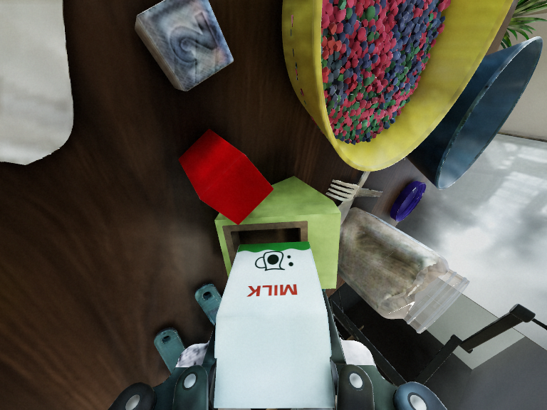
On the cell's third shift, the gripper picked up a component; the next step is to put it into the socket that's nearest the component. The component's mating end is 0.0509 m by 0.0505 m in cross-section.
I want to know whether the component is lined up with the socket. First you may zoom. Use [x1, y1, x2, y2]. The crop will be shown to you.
[160, 120, 450, 410]
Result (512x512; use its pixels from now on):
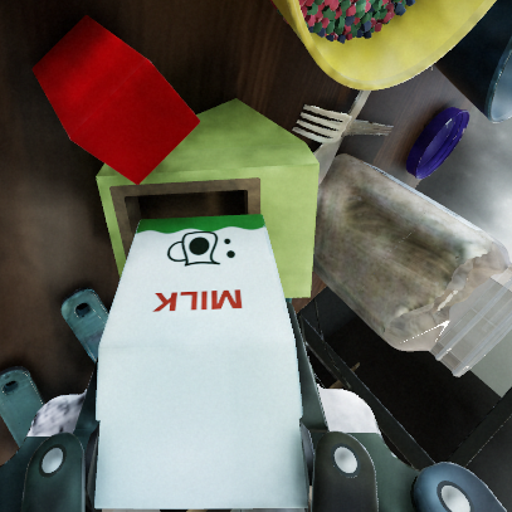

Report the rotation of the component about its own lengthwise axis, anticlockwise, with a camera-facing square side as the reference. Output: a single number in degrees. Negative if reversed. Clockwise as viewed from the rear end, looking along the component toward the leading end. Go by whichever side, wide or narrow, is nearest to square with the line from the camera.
5

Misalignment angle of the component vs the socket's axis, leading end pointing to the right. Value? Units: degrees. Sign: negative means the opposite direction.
0

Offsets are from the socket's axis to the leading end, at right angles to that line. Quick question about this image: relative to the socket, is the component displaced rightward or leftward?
It's displaced rightward.

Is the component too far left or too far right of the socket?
right

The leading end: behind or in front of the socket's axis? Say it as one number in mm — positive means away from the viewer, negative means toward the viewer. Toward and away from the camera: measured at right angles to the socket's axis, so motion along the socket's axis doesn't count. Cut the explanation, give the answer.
2.1

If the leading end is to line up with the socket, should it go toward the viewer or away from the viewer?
Toward

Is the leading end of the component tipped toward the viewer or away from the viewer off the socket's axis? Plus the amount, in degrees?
1° toward
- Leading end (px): (205, 263)
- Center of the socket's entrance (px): (190, 243)
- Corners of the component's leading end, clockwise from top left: (139, 218), (263, 212), (263, 302), (156, 305)
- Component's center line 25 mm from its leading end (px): (203, 312)
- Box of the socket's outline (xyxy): [123, 189, 250, 288]
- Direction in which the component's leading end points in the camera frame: [0.03, -0.43, 0.90]
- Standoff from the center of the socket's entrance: 9.9 mm
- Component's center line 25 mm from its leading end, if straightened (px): (203, 311)
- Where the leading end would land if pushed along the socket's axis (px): (205, 247)
